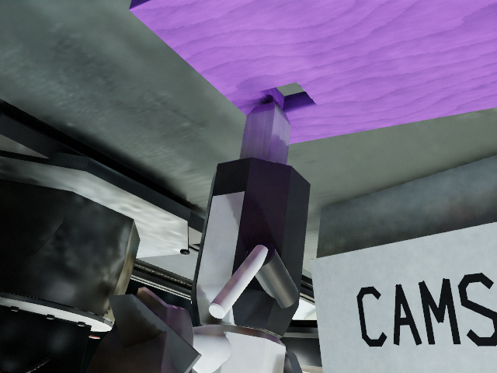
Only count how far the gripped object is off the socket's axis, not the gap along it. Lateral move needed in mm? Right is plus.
4.9 mm

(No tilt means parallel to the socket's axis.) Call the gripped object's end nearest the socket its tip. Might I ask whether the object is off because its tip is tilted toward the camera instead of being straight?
No

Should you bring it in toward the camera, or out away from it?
In toward the camera

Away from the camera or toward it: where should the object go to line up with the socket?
Toward it

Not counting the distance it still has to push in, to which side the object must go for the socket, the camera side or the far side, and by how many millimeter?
To the camera side, 3.7 mm.
